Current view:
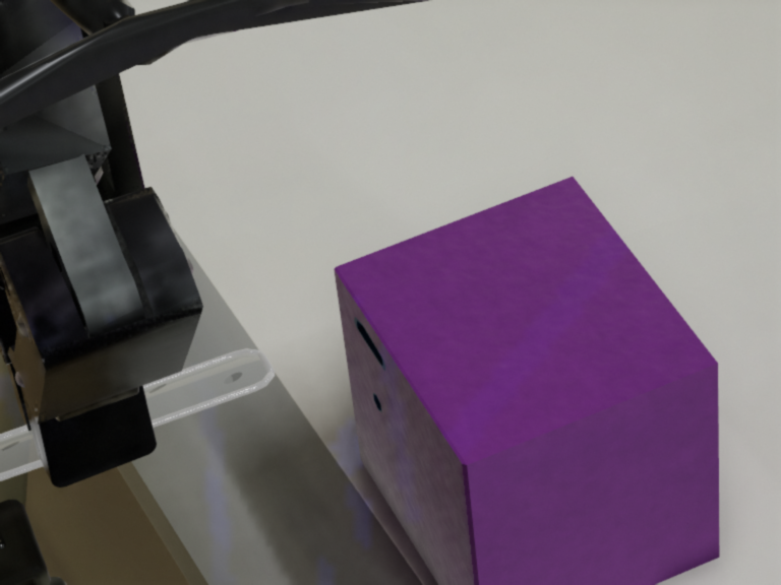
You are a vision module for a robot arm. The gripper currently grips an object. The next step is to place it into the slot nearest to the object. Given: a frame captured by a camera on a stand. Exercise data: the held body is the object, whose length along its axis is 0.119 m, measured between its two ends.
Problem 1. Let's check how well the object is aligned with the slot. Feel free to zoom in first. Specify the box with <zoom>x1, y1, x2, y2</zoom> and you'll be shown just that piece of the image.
<zoom>20, 110, 440, 530</zoom>
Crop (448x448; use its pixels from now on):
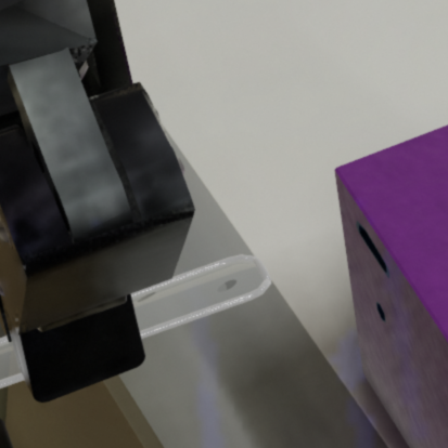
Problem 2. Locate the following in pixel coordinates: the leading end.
(265, 267)
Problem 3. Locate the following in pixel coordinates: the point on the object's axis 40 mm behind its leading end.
(55, 344)
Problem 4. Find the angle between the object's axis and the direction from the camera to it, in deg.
79°
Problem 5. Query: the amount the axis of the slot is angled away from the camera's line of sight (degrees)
77°
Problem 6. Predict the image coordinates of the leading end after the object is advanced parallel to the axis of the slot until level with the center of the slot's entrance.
(364, 229)
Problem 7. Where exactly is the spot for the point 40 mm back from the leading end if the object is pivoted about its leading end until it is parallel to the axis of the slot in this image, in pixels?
(57, 348)
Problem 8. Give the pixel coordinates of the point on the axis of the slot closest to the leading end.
(273, 285)
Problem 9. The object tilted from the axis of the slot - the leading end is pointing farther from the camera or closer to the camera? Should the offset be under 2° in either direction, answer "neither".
neither
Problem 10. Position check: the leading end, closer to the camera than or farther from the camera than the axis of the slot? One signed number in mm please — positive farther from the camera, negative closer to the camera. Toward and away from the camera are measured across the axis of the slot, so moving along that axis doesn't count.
0.9
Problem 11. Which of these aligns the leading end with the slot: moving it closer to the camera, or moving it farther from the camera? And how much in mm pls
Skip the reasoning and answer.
Closer, 0.9 mm
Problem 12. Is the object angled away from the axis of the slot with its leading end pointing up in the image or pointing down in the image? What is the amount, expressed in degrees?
Down, 1°
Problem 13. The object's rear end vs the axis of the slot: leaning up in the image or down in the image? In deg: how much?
Up, 1°
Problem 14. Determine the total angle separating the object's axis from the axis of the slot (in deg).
1°
